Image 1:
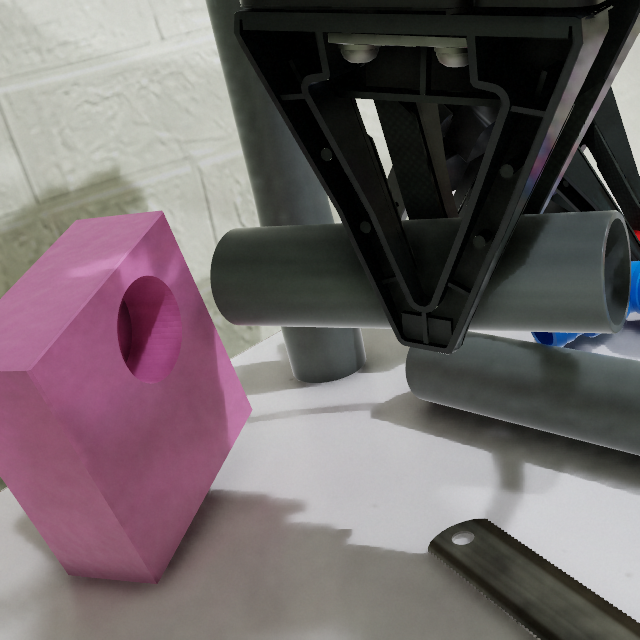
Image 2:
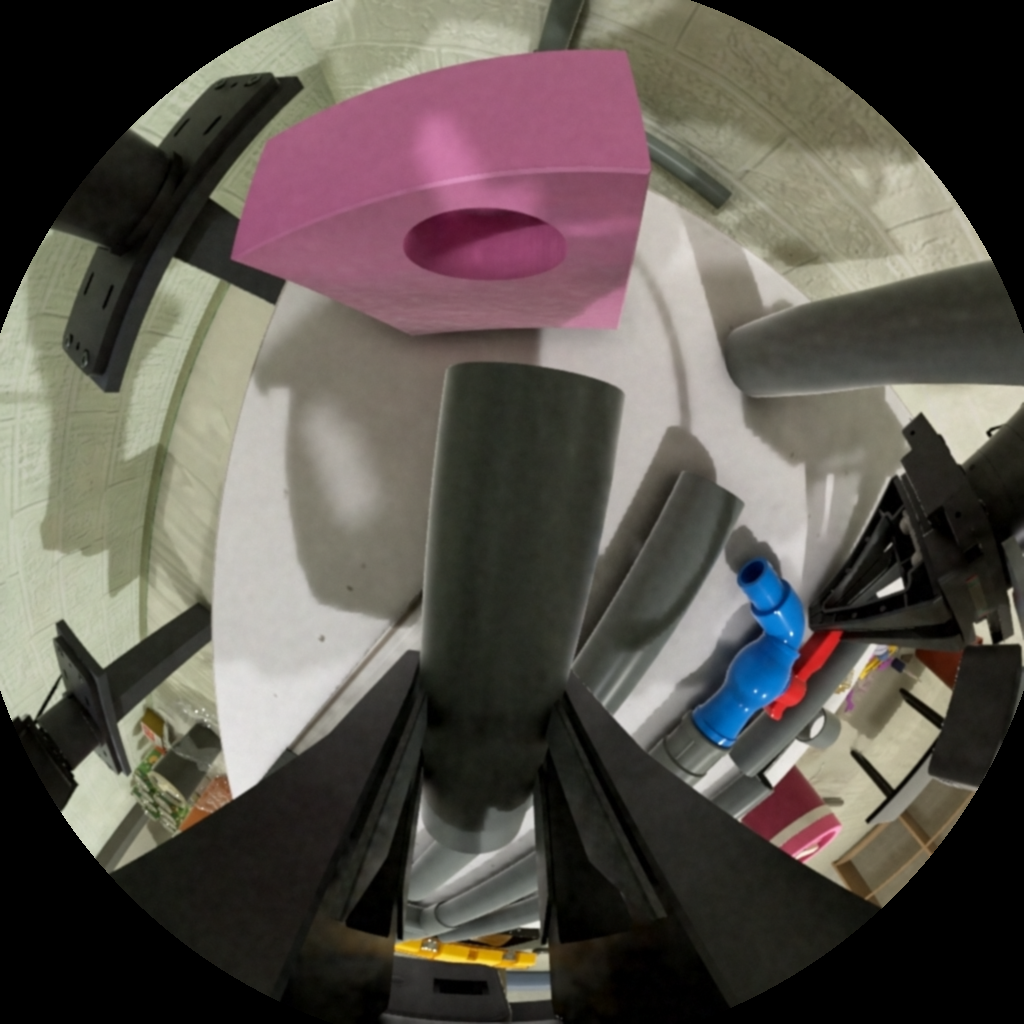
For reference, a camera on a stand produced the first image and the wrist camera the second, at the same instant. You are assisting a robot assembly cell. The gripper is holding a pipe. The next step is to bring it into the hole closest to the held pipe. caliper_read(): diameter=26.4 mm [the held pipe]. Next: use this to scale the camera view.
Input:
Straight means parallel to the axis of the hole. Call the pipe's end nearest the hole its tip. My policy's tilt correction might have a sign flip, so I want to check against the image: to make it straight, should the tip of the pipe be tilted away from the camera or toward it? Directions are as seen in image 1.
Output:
The tip should be tilted toward the camera.
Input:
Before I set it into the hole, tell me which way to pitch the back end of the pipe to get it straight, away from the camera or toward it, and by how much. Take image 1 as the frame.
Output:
Away from the camera by 6°
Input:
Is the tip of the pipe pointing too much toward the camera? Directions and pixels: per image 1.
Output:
No
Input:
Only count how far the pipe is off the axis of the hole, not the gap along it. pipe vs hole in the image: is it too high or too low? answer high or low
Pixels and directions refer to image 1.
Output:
high
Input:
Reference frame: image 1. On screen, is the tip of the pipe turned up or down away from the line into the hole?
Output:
up
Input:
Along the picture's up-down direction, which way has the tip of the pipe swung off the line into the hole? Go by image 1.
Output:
Upward
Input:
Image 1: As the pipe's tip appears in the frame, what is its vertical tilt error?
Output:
Tip tilted up
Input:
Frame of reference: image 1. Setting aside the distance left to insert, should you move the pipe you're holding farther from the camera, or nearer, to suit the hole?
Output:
Nearer
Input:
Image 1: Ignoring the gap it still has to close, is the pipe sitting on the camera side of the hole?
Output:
No
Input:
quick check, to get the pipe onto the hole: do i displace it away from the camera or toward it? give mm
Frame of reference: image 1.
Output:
toward the camera, 4 mm
